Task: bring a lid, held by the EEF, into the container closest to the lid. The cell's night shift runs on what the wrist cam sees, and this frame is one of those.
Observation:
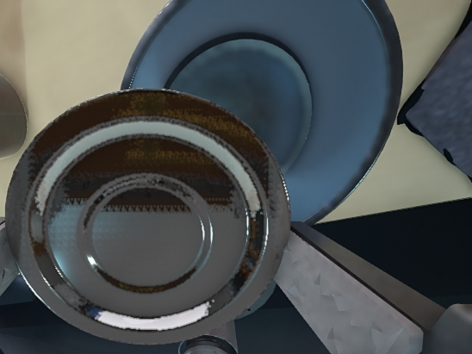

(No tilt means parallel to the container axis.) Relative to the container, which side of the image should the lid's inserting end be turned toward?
Right
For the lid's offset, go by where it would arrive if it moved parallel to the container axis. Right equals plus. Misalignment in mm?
-22 mm
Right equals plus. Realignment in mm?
22 mm
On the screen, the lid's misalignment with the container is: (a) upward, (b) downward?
(b) downward
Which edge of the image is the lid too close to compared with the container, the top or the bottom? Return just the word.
bottom
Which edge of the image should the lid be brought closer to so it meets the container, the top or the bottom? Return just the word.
top
